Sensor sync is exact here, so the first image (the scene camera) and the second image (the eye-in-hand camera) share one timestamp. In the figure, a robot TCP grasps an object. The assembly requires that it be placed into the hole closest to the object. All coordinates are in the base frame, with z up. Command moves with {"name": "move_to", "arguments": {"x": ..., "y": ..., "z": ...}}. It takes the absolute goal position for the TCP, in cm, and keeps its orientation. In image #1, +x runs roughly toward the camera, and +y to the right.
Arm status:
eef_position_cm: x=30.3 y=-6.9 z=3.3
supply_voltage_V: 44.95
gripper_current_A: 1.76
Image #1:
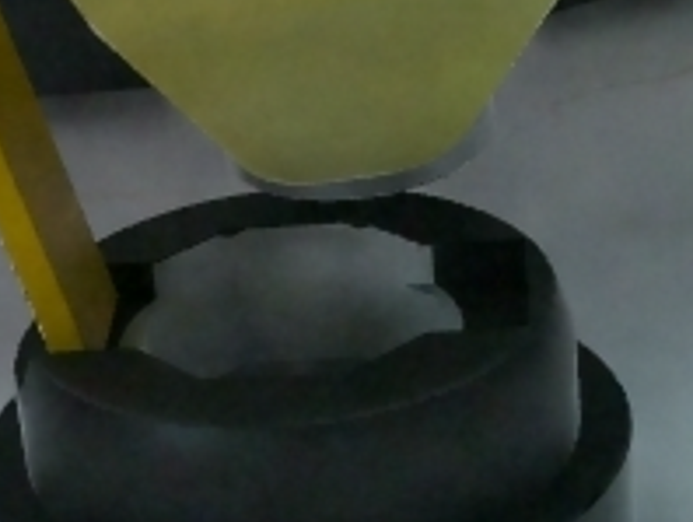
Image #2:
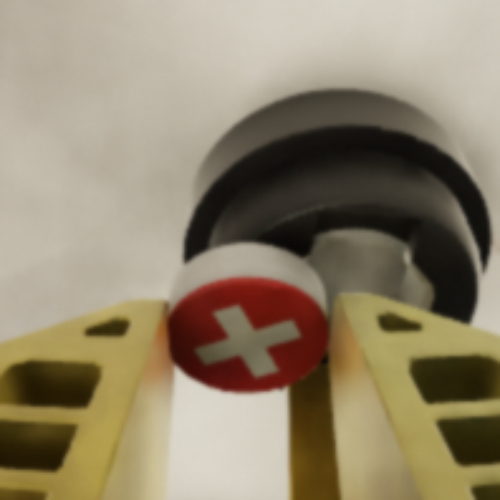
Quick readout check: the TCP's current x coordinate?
30.3

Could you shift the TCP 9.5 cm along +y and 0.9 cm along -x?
{"name": "move_to", "arguments": {"x": 29.4, "y": 2.6, "z": 3.3}}

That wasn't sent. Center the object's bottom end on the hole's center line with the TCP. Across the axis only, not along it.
{"name": "move_to", "arguments": {"x": 31.9, "y": -7.5, "z": 3.3}}
